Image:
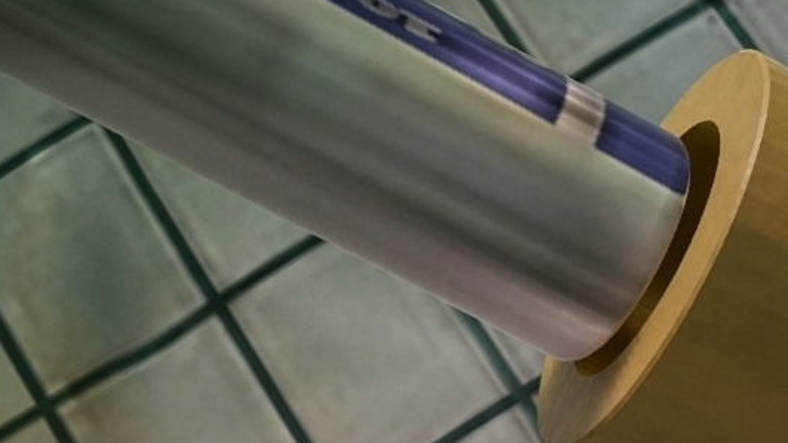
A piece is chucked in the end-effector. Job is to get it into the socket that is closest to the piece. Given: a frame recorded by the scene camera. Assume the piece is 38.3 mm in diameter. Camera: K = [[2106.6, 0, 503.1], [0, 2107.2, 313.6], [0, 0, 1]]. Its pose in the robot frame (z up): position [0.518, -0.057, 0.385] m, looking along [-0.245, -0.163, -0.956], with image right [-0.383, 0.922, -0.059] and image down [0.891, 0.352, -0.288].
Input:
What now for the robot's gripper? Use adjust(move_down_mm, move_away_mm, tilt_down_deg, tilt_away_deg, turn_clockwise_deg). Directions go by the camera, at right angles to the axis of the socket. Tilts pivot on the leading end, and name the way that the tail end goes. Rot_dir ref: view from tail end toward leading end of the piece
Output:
adjust(-2.0, -0.6, 1, 0, 0)
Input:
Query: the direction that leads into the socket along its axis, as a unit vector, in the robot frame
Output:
[0.00, 0.93, -0.38]
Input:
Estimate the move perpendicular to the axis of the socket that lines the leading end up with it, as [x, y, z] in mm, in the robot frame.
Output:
[-1.7, 0.5, 1.1]
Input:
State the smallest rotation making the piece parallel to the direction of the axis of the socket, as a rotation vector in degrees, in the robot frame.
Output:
[0, 0, 1]
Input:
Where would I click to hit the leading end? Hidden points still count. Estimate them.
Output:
x=632, y=256
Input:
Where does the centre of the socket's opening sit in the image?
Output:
x=644, y=248
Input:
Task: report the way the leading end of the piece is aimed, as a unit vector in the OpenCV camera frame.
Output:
[0.87, 0.45, 0.21]
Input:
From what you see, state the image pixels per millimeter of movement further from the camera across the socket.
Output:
1.7
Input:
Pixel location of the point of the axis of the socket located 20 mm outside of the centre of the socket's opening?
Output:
x=529, y=189
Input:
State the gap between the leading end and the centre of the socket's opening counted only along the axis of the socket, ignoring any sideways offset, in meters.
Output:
0.0008 m
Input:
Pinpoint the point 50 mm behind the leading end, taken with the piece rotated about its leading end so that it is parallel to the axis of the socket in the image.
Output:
x=338, y=106
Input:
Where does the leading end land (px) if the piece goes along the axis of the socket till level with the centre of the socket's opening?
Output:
x=637, y=259
